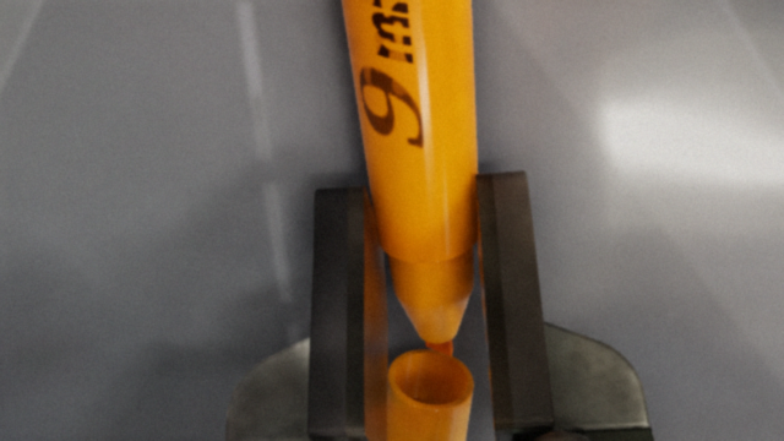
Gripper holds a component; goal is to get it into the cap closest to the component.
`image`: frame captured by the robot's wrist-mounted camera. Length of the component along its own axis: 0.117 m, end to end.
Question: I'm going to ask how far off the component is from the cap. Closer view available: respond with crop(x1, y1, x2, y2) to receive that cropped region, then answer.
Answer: crop(300, 201, 540, 441)
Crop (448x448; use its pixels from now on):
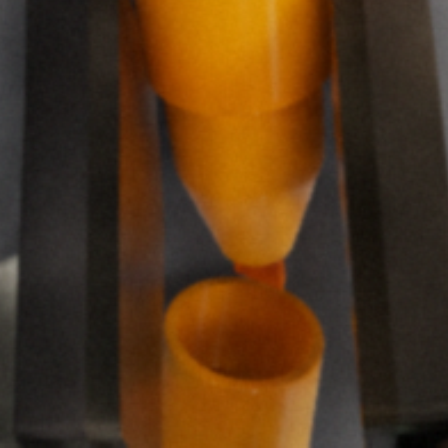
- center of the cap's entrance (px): (244, 329)
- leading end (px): (266, 282)
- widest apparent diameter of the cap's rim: 139 px
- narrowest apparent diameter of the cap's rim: 96 px
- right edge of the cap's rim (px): (312, 343)
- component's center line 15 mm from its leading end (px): (255, 161)
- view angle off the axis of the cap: 47°
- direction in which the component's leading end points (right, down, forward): [0.11, 0.84, 0.54]
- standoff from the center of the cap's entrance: 5.8 mm
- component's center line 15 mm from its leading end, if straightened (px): (288, 159)
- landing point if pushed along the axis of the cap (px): (258, 326)
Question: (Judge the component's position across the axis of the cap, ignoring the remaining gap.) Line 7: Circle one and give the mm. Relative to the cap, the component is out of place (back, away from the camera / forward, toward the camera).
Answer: Back, away from the camera, 0.9 mm
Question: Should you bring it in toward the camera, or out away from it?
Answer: In toward the camera
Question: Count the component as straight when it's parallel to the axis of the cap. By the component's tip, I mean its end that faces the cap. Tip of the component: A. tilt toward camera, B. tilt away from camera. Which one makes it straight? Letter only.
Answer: A
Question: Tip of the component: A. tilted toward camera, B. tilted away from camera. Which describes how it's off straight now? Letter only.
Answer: B
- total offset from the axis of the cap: 1.6 mm
